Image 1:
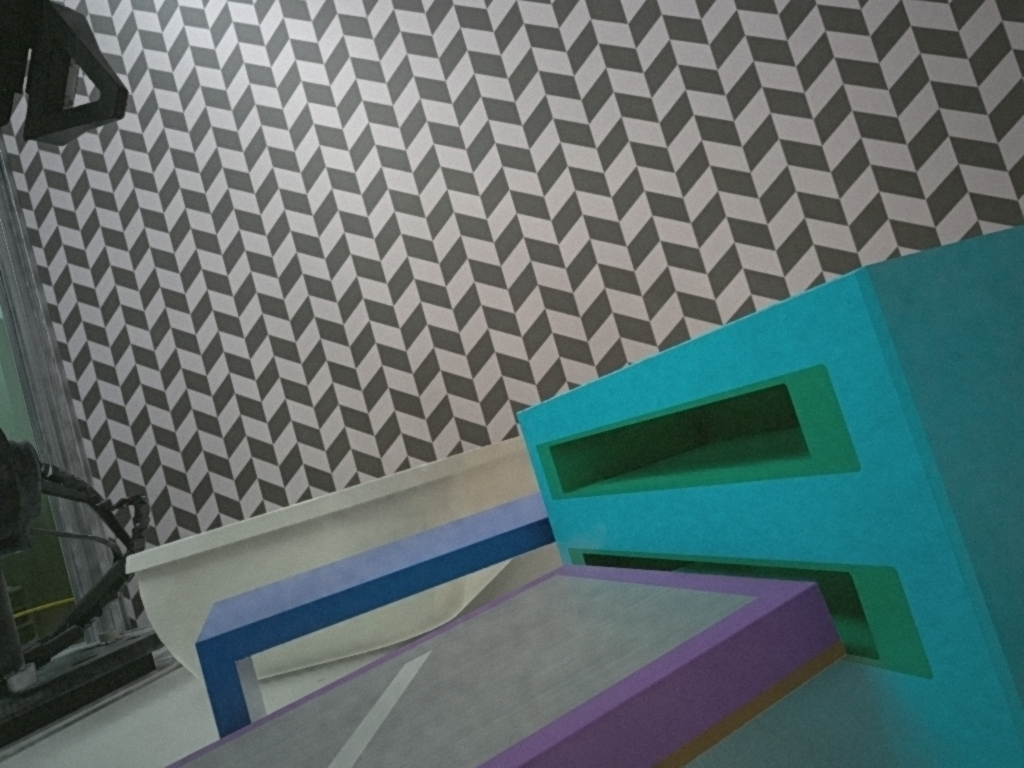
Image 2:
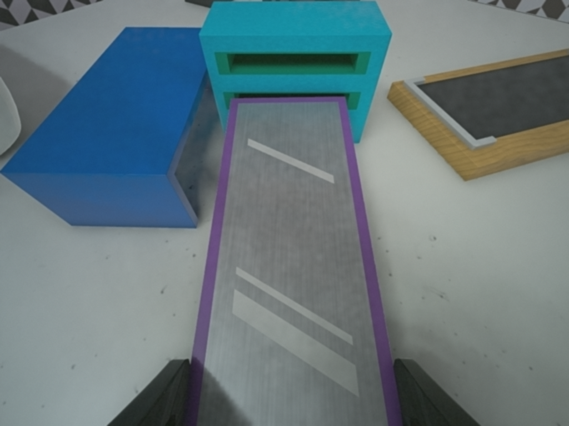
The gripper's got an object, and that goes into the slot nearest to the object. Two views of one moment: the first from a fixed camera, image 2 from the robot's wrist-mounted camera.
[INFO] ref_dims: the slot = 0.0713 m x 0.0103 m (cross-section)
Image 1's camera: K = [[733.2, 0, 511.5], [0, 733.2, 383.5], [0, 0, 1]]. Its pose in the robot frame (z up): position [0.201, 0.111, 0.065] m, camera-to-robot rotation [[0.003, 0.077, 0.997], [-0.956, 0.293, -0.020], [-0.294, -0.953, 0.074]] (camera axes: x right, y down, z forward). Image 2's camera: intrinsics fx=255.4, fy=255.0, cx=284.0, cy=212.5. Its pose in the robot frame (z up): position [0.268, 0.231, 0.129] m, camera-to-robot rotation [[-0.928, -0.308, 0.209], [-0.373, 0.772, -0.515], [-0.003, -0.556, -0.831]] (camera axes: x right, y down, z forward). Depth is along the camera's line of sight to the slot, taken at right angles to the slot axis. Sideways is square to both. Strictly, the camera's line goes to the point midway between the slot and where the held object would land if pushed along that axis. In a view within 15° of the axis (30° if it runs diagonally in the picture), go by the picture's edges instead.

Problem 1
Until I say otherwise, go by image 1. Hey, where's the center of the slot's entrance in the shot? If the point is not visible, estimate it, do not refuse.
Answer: [688, 591]

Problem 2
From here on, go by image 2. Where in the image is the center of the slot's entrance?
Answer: [291, 101]

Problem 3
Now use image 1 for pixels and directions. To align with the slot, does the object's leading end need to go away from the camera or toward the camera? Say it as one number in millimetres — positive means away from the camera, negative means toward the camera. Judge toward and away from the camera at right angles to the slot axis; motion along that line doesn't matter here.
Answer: -2.2

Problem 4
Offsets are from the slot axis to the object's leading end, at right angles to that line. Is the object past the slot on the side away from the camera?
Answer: Yes

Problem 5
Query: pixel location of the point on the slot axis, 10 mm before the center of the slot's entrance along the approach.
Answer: [636, 614]

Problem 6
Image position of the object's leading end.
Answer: [669, 596]

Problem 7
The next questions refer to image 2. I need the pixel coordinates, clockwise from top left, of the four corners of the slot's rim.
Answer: [233, 93], [349, 93], [346, 108], [236, 108]

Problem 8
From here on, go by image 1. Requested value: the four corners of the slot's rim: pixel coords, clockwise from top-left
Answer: [582, 553], [850, 572], [880, 660], [597, 602]

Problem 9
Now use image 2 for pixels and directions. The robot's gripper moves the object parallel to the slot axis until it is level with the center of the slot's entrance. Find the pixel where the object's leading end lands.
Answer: [288, 101]

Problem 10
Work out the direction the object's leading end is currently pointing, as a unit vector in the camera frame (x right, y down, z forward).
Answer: [0.00, -0.88, 0.48]

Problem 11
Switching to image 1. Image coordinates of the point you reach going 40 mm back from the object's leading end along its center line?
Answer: [444, 723]

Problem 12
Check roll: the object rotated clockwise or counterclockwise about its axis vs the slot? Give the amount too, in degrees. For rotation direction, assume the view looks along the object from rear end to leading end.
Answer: Counterclockwise, 0.5 deg

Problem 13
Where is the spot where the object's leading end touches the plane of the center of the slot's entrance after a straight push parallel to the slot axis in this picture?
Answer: [680, 591]

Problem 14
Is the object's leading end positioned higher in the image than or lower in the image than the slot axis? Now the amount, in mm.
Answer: Higher, 0.5 mm

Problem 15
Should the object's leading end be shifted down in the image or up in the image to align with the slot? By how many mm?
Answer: Down, 0.5 mm

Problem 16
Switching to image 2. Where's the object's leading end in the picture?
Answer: [288, 103]

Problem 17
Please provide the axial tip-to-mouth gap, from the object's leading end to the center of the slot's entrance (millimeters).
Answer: 2.3 mm

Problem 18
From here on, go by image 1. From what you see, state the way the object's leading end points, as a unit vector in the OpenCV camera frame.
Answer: [0.86, -0.32, 0.40]

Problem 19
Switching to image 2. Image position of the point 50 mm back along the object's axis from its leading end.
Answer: [288, 166]

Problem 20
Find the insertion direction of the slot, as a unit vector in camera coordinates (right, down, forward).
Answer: [0.01, -0.83, 0.56]

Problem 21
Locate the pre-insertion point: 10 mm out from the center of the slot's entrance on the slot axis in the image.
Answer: [291, 110]

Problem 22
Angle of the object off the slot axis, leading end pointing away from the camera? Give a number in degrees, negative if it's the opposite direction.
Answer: -4.8

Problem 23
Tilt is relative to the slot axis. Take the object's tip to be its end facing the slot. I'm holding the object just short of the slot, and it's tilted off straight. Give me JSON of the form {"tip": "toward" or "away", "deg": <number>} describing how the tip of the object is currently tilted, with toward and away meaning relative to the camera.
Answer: {"tip": "toward", "deg": 4.8}
